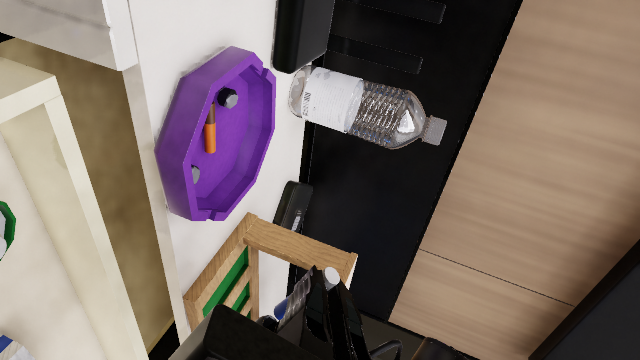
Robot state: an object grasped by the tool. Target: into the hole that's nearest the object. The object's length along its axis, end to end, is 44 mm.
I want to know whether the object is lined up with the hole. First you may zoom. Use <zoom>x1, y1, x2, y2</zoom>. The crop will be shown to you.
<zoom>230, 260, 330, 360</zoom>
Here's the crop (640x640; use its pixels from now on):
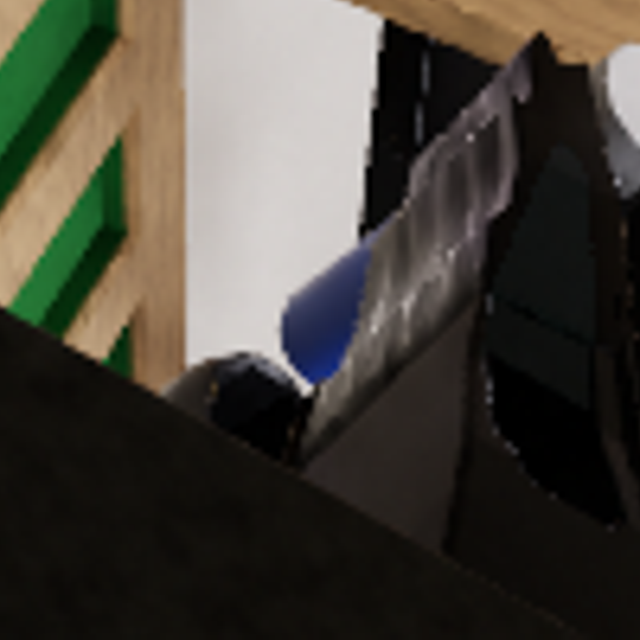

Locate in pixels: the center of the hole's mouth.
(263, 423)

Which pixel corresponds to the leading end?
(319, 341)

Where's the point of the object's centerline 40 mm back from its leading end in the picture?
(621, 122)

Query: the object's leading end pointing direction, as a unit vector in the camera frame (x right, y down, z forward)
[-0.60, 0.58, 0.56]

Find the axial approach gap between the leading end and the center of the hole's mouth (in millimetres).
10.0 mm

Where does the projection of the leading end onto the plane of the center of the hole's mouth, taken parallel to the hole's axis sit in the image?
(240, 395)

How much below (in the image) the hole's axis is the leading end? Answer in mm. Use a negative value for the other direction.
-2.9

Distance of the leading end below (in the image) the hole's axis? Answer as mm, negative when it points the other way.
-2.9

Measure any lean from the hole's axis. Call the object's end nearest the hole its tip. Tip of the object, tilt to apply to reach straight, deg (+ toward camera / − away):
9°

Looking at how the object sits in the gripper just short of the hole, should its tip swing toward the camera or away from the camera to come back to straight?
Its tip should swing 9° toward the camera.
